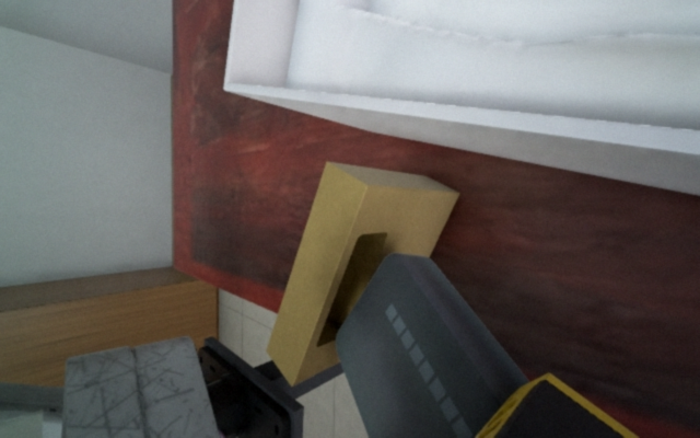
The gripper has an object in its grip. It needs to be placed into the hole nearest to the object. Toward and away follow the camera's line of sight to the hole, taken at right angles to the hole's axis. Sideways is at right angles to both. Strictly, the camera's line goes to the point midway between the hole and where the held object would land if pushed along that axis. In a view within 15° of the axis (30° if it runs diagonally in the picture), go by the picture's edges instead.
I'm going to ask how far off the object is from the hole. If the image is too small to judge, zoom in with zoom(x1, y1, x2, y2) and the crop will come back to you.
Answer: zoom(210, 48, 600, 438)
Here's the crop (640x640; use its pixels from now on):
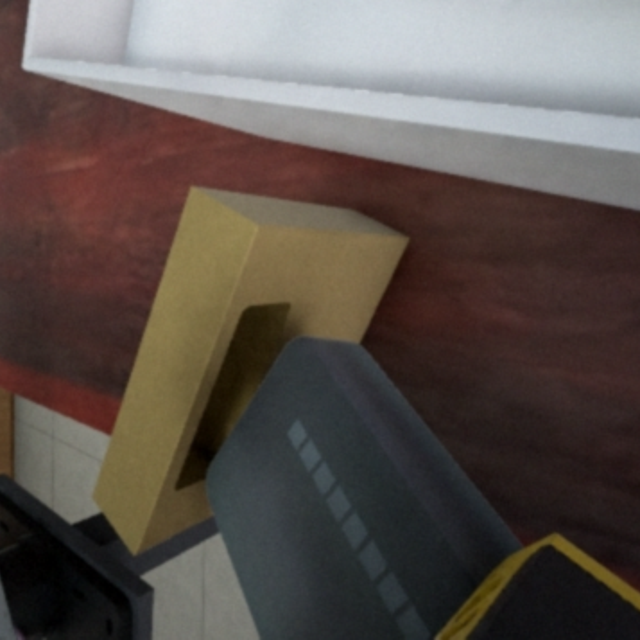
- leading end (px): (271, 408)
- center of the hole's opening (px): (231, 398)
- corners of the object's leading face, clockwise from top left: (289, 332), (346, 339), (256, 468), (202, 471)
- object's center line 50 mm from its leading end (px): (353, 559)
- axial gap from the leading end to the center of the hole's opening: 11 mm
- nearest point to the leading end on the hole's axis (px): (254, 419)
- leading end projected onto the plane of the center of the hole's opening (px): (248, 388)
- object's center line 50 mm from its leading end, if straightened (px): (404, 522)
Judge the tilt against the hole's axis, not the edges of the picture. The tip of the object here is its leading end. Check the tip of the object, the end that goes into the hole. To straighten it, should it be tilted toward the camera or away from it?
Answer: Toward the camera
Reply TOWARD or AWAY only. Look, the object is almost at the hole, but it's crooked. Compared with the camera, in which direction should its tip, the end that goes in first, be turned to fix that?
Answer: TOWARD
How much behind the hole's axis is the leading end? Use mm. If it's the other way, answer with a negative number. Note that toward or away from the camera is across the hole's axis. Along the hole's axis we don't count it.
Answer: 4
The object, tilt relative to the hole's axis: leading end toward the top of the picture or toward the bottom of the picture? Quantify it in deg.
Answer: up, 18°
